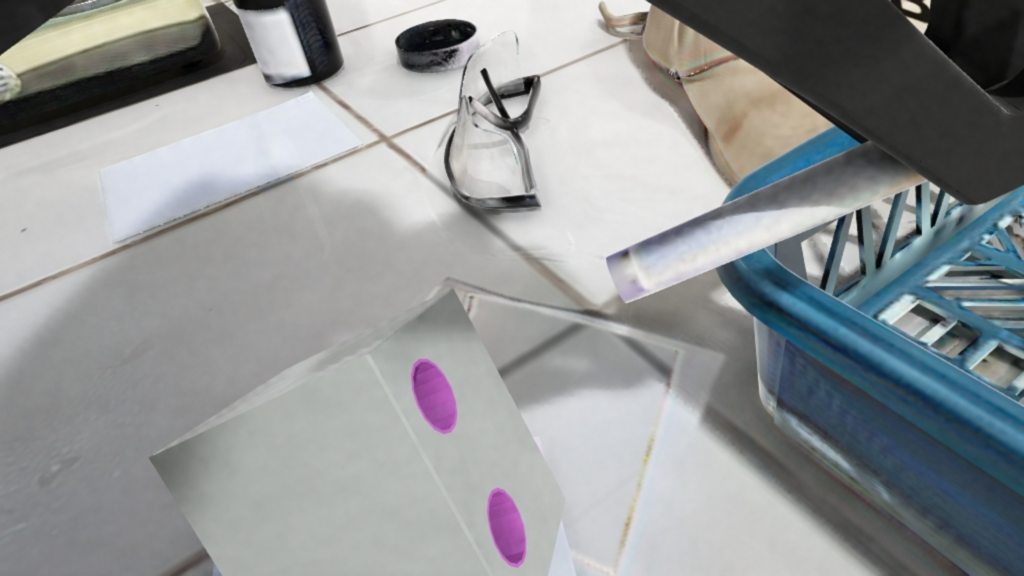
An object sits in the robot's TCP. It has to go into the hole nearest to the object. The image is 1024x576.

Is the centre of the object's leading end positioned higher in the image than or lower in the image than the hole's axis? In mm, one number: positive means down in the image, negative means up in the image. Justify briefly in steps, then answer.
Leading end at [616, 279], hole at [435, 395]
Gap along the axis ≈ 36.8 mm
Pushed straight in, it lands at [422, 367]
Its miss has a component of 30.7 px up in the image
Scale that way ≈ 5.8 px/mm
Offset = 30.7 / 5.8 = 5.3 mm
So: -5.3

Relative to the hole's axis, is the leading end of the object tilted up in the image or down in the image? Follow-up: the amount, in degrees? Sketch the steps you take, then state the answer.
Leading end at [616, 279]
30 mm back along its center line: [814, 195]
If it were straight, that would be at [812, 191]
The difference has a component of 4.9 px down in the image
At about 7.18 px/mm, that's 4.9 / 7.18 = 0.7 mm
Its rear end leans asin(0.7 / 30) = 1° that way, so its leading end points up in the image
So: up, 1 degree
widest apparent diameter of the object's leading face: 51 px
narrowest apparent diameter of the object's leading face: 8 px
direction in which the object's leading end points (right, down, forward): [-0.87, 0.39, 0.31]
